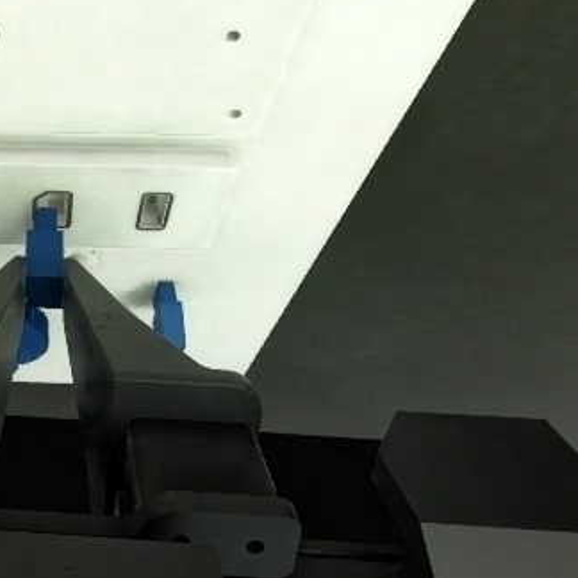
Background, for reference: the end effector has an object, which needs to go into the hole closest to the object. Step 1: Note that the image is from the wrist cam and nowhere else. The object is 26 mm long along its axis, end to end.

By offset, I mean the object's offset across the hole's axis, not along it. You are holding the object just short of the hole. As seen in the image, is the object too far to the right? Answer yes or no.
No
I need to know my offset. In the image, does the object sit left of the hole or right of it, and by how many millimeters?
Left of it, 2 mm
